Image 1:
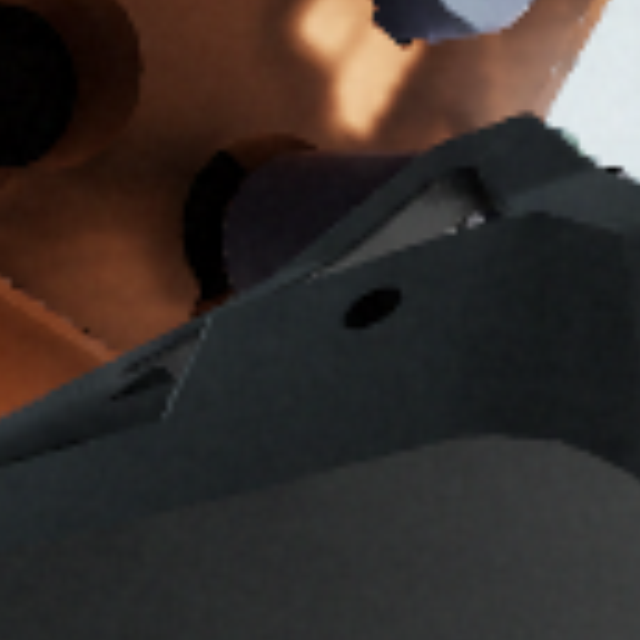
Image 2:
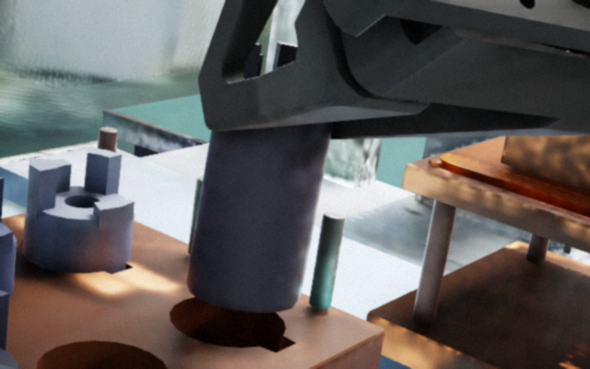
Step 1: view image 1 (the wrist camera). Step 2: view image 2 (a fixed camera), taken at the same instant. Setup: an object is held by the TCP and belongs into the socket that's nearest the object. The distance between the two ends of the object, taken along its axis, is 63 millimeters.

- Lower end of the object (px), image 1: (301, 245)
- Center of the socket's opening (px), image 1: (266, 241)
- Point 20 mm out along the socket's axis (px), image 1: (325, 246)
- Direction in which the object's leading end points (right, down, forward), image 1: [-0.59, -0.11, 0.80]
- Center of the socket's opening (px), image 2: (235, 323)
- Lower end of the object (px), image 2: (241, 294)
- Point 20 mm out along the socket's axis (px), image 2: (245, 249)
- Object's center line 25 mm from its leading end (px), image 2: (258, 198)
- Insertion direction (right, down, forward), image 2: [-0.14, 0.94, 0.30]
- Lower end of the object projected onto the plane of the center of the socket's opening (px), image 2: (237, 318)
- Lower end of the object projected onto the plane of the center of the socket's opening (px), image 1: (282, 243)
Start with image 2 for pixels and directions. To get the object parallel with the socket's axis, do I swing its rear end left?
Yes
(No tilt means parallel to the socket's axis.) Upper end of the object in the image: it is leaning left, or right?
right
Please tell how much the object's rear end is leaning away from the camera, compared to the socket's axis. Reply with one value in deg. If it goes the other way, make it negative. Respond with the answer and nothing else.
7
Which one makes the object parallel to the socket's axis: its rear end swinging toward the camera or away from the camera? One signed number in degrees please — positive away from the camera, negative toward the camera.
-7
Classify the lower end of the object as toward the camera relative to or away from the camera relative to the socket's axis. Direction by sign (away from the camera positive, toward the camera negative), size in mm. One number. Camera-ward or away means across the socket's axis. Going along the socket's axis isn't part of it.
3
